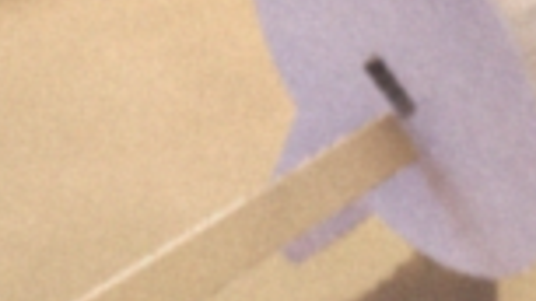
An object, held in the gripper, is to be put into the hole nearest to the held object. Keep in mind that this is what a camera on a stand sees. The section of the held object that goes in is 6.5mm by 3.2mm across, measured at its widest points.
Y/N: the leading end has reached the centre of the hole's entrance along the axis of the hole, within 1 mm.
Yes
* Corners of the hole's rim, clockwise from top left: (374, 49), (418, 108), (405, 123), (363, 66)

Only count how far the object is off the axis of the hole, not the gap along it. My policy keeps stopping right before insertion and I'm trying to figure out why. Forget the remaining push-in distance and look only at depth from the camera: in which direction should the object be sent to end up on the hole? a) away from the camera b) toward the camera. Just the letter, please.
b

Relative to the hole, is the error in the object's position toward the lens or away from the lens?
Away from the lens
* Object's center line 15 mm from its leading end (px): (278, 217)
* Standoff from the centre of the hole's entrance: 0.5 mm

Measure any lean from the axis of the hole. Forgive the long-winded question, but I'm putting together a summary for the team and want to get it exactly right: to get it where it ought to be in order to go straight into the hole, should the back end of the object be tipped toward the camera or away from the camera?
Toward

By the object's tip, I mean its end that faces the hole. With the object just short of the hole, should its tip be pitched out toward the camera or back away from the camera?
Back away from the camera
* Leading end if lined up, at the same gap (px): (386, 89)

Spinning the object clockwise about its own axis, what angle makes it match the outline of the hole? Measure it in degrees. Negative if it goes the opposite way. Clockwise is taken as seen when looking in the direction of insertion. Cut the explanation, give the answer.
-10

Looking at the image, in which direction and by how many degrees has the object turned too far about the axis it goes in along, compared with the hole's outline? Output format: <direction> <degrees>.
clockwise 10

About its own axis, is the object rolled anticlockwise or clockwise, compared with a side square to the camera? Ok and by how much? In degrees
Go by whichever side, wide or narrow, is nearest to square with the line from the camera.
2° clockwise

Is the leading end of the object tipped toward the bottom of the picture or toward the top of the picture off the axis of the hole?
Up

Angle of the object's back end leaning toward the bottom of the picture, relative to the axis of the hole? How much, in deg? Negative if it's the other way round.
3
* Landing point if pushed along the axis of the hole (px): (404, 133)
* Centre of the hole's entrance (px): (390, 87)
